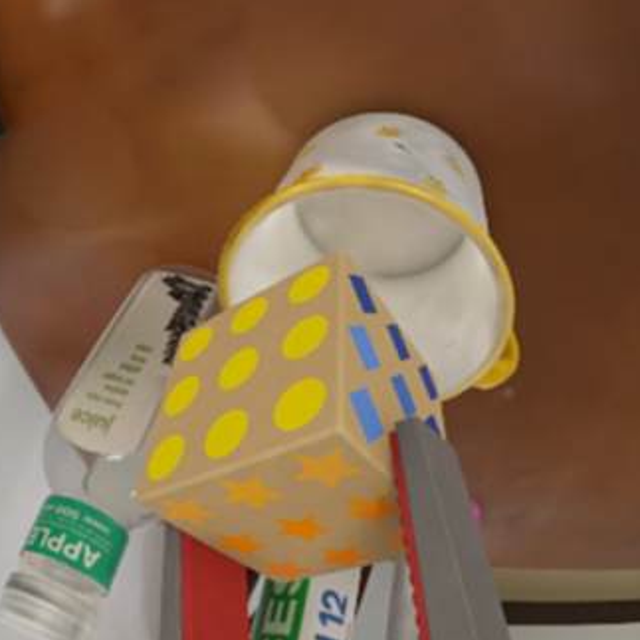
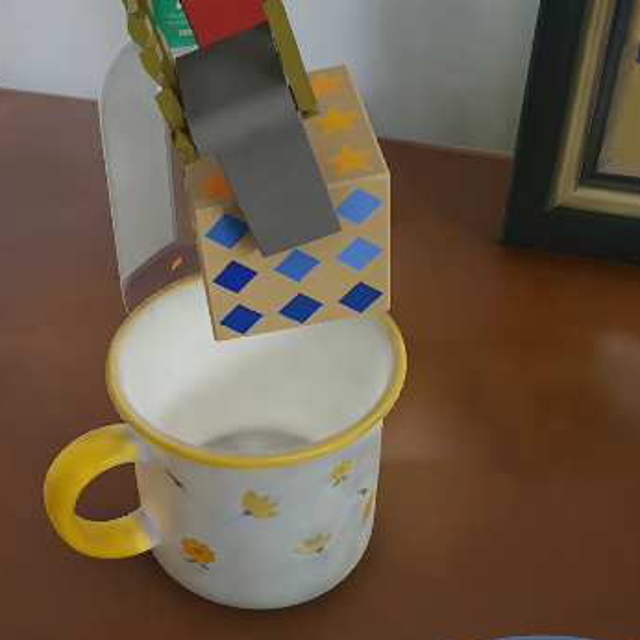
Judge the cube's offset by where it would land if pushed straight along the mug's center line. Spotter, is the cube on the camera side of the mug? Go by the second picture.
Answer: No
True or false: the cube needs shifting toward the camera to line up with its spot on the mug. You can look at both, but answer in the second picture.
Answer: True
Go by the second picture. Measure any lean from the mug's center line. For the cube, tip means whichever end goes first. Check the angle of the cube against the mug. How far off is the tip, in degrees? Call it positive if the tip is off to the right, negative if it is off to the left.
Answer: +4°
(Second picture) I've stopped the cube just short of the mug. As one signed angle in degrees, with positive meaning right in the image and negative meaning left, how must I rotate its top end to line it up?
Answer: 4°
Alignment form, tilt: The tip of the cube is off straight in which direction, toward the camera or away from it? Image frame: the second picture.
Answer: The tip is off straight by 7° away from the camera.
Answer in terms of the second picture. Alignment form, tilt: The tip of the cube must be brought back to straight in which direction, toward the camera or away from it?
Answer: The tip must be brought back 7° toward the camera.
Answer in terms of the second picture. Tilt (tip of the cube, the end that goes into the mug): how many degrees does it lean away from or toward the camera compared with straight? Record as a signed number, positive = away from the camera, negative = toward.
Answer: 7°
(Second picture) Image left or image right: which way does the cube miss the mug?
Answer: Image right
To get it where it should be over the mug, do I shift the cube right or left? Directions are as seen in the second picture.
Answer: left
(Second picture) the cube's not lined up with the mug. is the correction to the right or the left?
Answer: to the left
